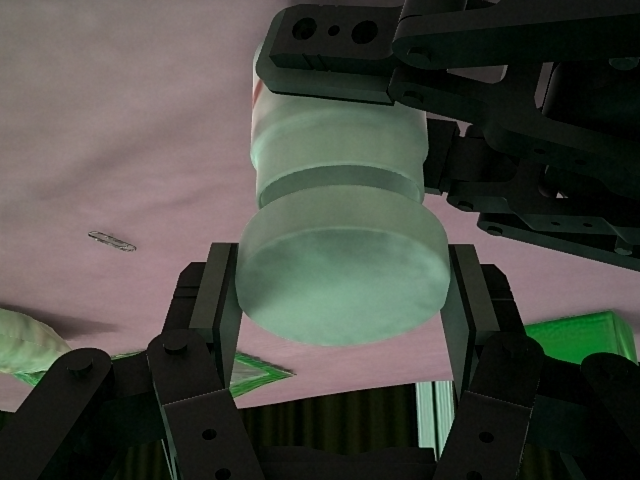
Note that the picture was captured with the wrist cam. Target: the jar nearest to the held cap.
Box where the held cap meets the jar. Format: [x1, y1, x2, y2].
[190, 60, 470, 340]
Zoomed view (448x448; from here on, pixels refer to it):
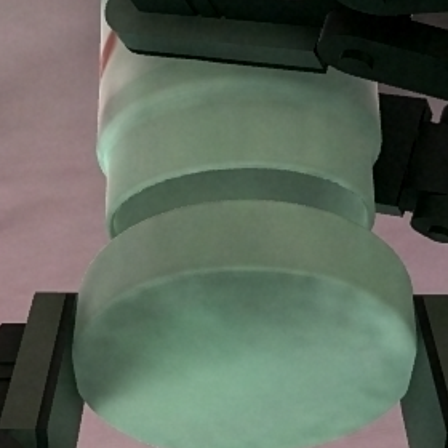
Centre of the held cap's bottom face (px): (244, 305)
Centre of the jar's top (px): (241, 228)
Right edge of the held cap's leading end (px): (412, 302)
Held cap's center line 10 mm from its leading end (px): (245, 356)
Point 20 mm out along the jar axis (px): (244, 339)
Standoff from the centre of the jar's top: 14.9 mm
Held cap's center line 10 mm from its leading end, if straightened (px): (246, 363)
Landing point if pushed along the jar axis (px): (242, 223)

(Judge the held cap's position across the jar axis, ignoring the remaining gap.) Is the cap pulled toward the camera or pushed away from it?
pulled

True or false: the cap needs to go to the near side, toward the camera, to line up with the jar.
False

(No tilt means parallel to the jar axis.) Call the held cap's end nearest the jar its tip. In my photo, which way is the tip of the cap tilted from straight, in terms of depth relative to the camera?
Away from the camera

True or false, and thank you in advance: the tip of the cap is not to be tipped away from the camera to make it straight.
True
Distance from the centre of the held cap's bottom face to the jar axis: 2.3 mm
